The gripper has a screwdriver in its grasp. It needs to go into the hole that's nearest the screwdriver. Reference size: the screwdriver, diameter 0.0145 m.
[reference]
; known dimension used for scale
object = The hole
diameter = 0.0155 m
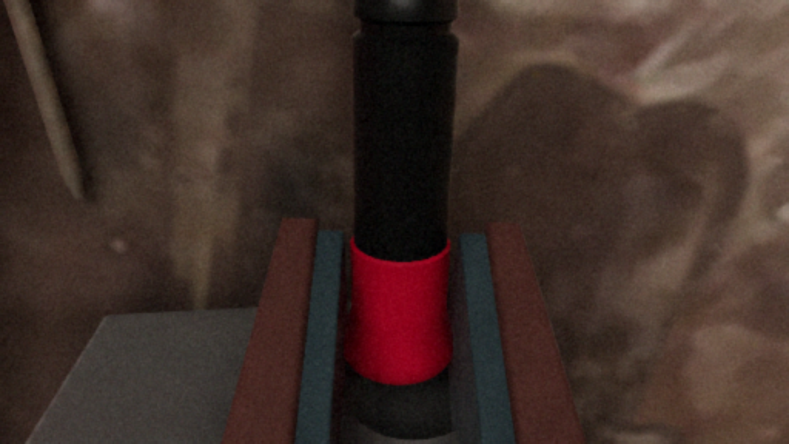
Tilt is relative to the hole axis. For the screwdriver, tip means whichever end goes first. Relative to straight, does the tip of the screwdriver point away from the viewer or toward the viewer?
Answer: away
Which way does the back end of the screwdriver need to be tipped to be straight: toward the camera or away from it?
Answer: The back end needs to be tipped away from the camera.
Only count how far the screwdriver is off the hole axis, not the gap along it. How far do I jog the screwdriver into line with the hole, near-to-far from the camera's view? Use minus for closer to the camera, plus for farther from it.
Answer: -4.1 mm
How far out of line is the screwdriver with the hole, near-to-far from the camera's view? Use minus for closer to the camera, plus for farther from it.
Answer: +4.1 mm
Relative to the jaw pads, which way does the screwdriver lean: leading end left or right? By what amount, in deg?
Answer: 0.5° right
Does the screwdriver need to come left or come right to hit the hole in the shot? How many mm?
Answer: Right, 1.8 mm
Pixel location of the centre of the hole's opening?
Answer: (411, 397)
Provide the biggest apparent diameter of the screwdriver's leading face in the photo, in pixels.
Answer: 114
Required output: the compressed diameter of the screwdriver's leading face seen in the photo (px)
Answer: 69
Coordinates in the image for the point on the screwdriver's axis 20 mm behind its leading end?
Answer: (401, 207)
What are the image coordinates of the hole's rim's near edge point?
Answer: (411, 440)
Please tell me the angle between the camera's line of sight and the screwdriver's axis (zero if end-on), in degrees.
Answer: 53.6
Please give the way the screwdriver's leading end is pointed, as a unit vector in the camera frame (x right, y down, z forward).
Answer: [-0.02, 0.91, 0.42]
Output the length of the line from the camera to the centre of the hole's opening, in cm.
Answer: 8.0 cm
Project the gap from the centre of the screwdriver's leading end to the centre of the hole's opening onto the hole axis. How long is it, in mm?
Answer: 4.1 mm
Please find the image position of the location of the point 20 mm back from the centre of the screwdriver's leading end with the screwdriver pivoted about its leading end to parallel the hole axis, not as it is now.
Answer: (399, 202)
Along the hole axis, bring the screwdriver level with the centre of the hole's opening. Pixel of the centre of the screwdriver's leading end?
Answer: (397, 377)
